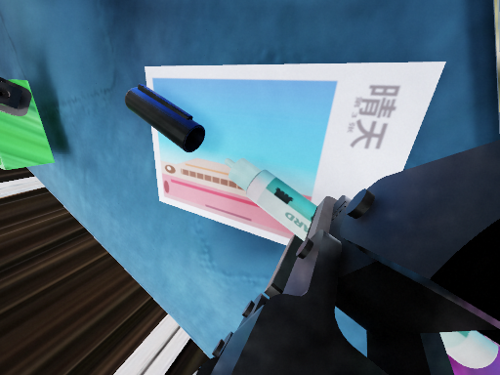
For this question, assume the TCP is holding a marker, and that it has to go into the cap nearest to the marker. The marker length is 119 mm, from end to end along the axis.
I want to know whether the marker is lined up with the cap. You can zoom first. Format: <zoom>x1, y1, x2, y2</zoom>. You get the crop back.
<zoom>140, 80, 280, 220</zoom>
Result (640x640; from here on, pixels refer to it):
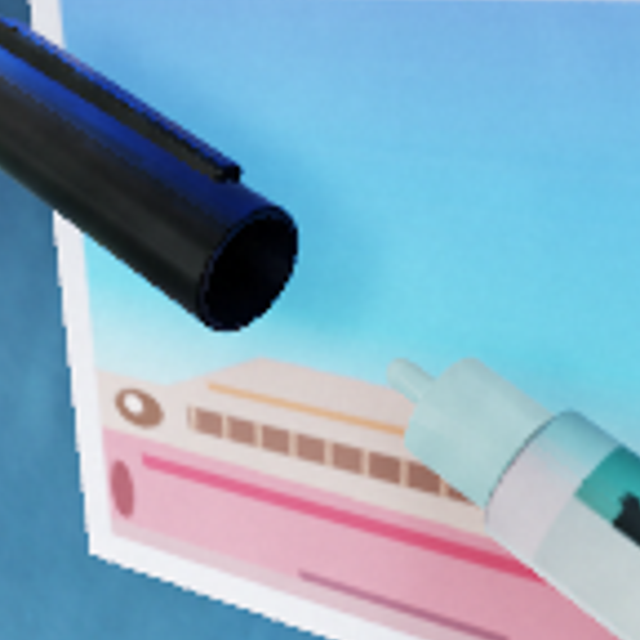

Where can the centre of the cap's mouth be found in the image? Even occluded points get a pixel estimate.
[251, 272]

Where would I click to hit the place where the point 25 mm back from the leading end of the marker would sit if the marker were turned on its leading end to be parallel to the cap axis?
[574, 491]

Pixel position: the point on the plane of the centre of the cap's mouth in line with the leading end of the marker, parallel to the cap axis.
[253, 271]

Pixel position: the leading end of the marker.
[389, 364]

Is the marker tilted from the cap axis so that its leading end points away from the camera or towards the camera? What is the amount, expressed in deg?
Away, 2.2°

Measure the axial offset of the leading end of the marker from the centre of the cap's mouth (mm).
20.4 mm

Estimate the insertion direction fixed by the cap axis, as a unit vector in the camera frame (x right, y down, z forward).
[-0.80, -0.56, 0.21]

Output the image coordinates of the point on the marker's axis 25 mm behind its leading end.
[567, 498]

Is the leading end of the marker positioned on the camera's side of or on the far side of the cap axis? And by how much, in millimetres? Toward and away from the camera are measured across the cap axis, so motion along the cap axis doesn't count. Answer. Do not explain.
Far side, 0.2 mm

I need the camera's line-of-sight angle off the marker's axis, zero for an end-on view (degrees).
65.1°
